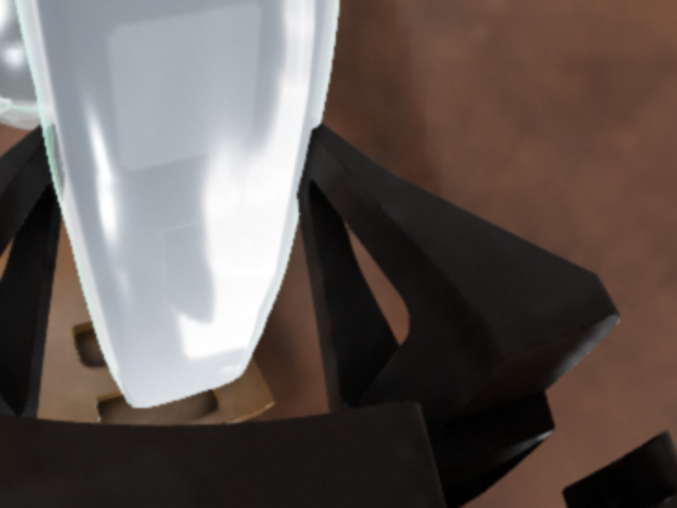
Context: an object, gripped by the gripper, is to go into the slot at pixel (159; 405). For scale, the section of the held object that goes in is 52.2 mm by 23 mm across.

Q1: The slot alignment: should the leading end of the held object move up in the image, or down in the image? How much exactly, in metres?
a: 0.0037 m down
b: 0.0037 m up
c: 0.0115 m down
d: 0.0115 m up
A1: c
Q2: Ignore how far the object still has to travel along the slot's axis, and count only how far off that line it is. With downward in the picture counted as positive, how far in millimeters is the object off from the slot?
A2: -11.5 mm
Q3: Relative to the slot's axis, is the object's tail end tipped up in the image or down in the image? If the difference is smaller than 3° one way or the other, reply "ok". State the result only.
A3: up
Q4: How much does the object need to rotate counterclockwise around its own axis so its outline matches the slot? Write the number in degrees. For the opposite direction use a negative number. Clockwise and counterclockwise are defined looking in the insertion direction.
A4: +1
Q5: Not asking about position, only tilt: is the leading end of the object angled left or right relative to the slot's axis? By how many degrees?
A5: right, 4°
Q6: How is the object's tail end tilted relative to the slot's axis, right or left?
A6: left
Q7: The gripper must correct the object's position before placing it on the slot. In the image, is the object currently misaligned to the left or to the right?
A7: To the right
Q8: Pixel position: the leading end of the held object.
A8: [182, 374]
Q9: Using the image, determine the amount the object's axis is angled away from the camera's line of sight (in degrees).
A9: 21°
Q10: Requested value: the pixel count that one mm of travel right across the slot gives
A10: 2.3
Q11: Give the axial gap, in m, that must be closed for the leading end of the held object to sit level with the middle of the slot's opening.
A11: Unclear from nearly end-on: roughly 0.0110 to 0.0370 m. A look from the side would settle it.
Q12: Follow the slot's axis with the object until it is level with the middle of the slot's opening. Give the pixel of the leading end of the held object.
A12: [179, 381]
